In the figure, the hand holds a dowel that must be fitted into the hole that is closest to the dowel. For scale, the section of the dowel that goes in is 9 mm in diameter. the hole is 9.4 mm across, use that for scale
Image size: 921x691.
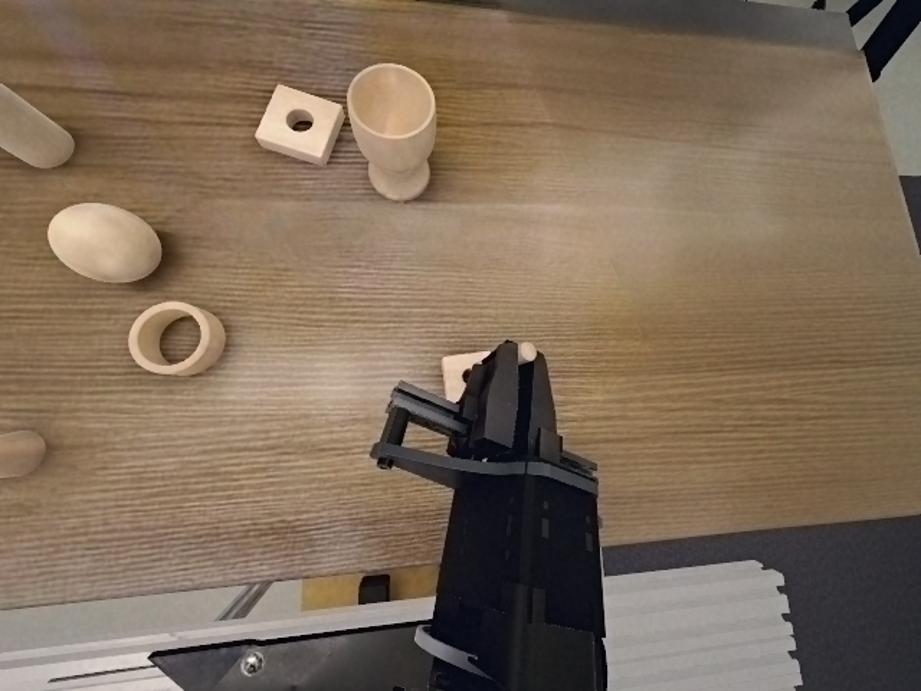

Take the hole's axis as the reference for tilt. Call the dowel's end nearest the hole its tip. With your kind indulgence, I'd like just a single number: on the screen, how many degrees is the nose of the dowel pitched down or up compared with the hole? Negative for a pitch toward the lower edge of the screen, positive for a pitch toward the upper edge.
-6.4°
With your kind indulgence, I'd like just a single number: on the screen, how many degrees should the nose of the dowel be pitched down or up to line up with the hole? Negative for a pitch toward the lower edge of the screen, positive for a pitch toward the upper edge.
+6.4°
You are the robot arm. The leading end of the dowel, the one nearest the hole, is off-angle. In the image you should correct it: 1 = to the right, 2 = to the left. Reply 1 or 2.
1
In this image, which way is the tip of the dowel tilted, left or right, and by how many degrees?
Left, 18.5 degrees
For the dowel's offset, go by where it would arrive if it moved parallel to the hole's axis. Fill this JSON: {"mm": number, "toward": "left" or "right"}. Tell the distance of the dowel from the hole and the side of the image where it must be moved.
{"mm": 4, "toward": "left"}
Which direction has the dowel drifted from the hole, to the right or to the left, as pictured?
It has drifted to the right.
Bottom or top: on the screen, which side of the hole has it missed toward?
top
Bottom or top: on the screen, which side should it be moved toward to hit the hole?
bottom
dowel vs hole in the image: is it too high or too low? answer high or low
high
